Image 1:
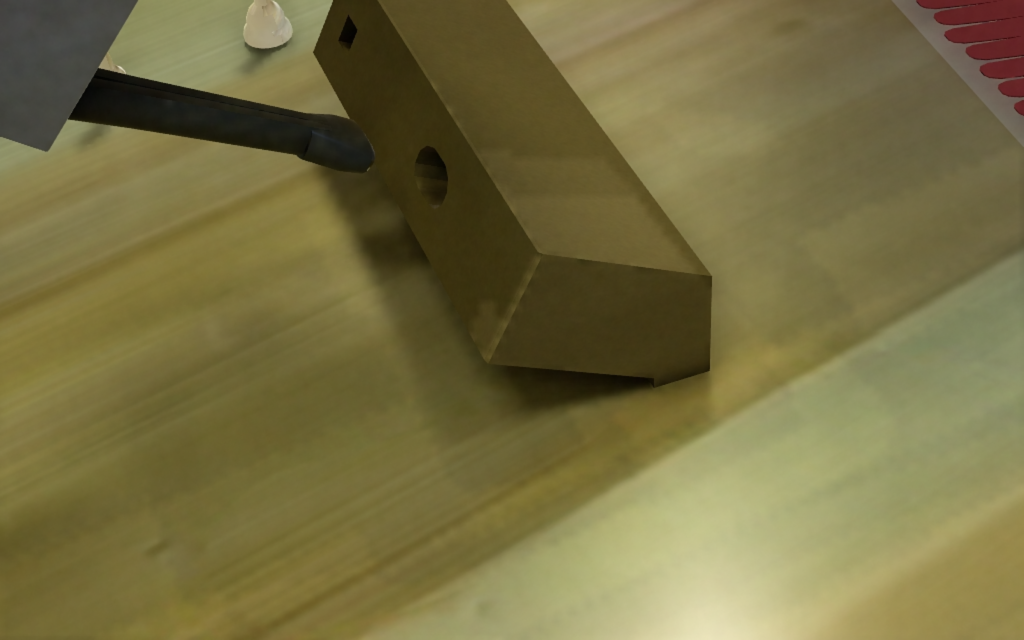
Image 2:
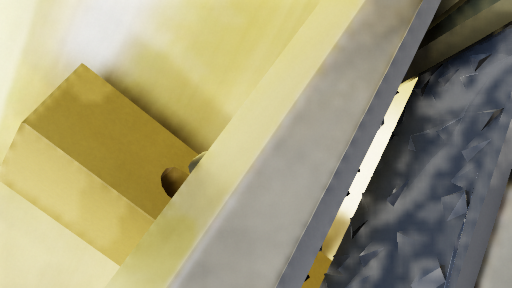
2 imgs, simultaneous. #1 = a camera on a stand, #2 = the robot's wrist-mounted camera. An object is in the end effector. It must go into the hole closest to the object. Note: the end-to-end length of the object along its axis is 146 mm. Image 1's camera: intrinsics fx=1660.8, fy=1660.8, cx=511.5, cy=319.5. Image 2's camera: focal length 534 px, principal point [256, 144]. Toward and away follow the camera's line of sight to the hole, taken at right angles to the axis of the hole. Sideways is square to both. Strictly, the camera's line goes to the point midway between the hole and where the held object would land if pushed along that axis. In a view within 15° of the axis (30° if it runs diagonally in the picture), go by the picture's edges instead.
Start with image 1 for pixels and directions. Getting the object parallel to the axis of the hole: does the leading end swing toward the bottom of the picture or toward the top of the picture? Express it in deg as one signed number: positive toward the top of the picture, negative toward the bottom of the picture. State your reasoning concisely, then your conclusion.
Leading end at [365, 147]
30 mm back along its center line: [212, 120]
If it were straight, that would be at [211, 123]
The difference has a component of 3.0 px toward the top of the picture
At about 5.77 px/mm, that's 3.0 / 5.77 = 0.5 mm
Its tail end leans asin(0.5 / 30) = 1° that way, so its leading end points toward the bottom of the picture
Answer: 1
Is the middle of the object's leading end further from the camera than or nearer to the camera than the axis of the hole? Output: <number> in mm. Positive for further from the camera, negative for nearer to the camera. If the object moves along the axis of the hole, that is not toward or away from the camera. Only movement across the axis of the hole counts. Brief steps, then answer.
Image 1: leading end at [365, 147], hole at [431, 176]
Image 2: leading end at [209, 181], hole at [184, 189]
Let g be the gap along the axis, d the offset away from image 1's camera, and s the offset downward in image 1
s ≈ -3.3 mm
In image 1 it looks 12.8 mm out along the axis: 0.88 g + 0.48 d = 12.8
In image 2 it looks 1.9 mm across the axis (down is positive): 0.68 d - 0.73 s = 1.9
Solving: g = 15.0 mm, d = -0.7 mm
Answer: -0.7
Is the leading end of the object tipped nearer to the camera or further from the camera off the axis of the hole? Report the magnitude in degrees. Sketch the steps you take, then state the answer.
If it were straight, the object would be seen about 64° from end-on
It's seen about 63° from end-on
Its tail end leans 64 - 63 = 1° nearer to the camera, so its leading end points further from the camera
Answer: Further, 1 deg
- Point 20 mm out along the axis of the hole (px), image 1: [336, 161]
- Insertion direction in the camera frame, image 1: [0.84, 0.09, 0.53]
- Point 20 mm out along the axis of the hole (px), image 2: [221, 161]
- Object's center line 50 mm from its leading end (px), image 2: [345, 82]
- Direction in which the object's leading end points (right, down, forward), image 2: [-0.52, 0.39, 0.76]
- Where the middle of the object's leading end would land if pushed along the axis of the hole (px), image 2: [182, 201]
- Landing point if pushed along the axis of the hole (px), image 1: [435, 159]
